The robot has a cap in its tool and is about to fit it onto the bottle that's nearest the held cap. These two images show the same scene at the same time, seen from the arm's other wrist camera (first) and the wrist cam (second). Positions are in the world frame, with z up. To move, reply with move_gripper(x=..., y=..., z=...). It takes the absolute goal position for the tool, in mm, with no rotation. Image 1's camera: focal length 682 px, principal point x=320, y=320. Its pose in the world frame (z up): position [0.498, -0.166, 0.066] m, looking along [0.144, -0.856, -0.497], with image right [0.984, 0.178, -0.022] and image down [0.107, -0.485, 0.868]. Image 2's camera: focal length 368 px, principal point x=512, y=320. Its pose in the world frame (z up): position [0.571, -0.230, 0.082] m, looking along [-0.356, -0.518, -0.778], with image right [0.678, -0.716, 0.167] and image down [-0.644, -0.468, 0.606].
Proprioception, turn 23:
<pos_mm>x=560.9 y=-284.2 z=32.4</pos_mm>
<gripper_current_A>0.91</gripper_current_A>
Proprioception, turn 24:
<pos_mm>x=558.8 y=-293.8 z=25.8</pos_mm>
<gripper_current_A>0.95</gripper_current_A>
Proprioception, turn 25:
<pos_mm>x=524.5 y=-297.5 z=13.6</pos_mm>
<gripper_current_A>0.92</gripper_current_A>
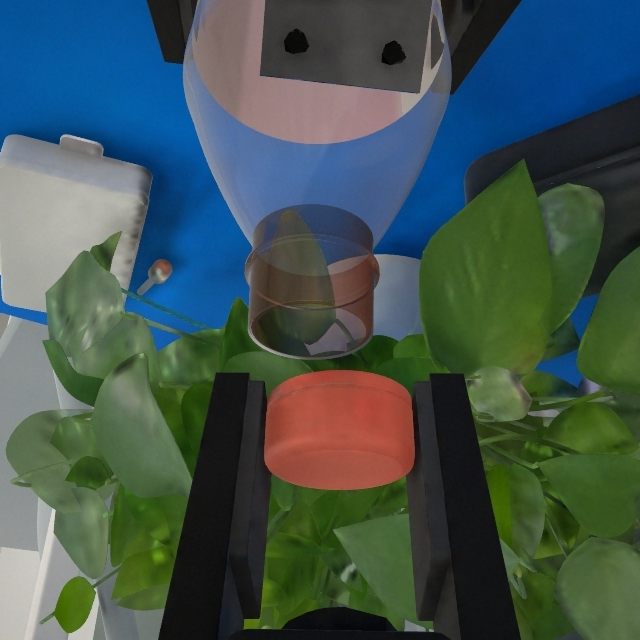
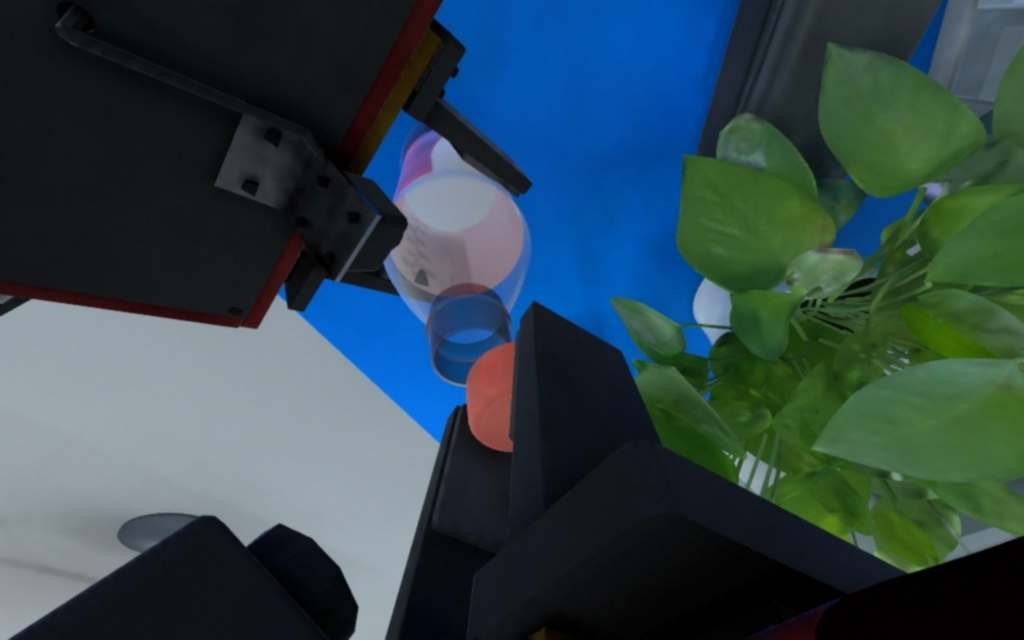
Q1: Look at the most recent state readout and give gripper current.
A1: 0.92 A
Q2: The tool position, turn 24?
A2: x=558.8 y=-293.8 z=25.8
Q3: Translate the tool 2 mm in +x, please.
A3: move_gripper(x=526.5, y=-297.5, z=13.6)
